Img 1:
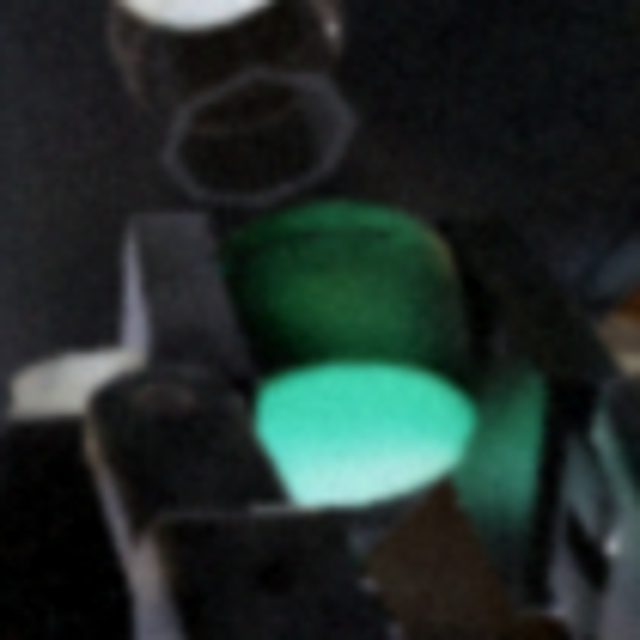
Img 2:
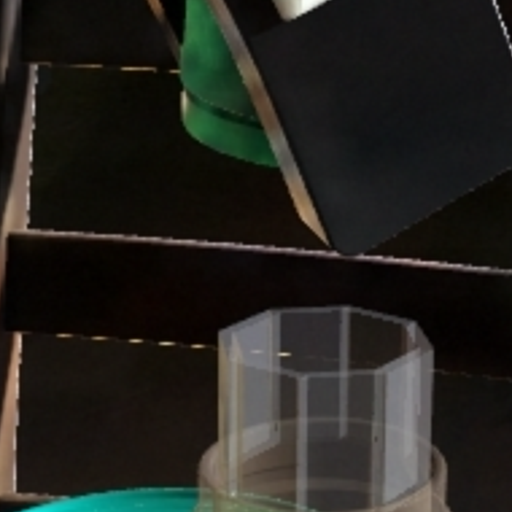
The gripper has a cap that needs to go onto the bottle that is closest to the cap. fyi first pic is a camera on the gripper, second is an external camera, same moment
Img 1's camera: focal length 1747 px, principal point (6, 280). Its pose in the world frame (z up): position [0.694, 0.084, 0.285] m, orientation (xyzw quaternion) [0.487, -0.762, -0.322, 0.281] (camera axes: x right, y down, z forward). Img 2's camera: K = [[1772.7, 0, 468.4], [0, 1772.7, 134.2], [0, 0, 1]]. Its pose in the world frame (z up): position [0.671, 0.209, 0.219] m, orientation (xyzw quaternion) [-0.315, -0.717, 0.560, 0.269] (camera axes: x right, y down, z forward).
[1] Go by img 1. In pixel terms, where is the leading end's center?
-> (321, 286)

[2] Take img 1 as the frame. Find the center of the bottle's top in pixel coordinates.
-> (256, 140)

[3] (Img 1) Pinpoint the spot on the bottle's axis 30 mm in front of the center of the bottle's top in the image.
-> (322, 369)

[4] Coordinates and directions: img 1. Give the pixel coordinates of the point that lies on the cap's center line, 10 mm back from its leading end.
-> (333, 370)

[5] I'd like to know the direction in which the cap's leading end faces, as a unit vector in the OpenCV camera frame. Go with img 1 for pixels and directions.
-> [0.00, -0.78, 0.62]

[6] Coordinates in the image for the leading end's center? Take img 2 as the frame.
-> (317, 127)

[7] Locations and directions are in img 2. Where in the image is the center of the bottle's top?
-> (326, 340)

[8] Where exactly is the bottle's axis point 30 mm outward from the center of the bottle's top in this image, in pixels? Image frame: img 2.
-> (331, 30)

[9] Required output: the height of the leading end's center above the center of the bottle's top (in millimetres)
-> 20

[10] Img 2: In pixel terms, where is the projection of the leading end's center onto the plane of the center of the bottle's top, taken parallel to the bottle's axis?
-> (314, 334)

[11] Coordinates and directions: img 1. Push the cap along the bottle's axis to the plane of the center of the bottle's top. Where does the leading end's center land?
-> (276, 136)

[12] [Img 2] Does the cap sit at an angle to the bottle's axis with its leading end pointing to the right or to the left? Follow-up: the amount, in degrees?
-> 4 degrees left

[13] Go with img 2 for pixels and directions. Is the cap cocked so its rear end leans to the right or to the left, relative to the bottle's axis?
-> right

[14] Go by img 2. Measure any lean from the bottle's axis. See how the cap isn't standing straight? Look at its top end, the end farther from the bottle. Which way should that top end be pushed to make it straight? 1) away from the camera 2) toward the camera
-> 1

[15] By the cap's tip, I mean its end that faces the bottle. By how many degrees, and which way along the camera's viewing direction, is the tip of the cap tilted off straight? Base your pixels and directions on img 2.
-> 5° away from the camera
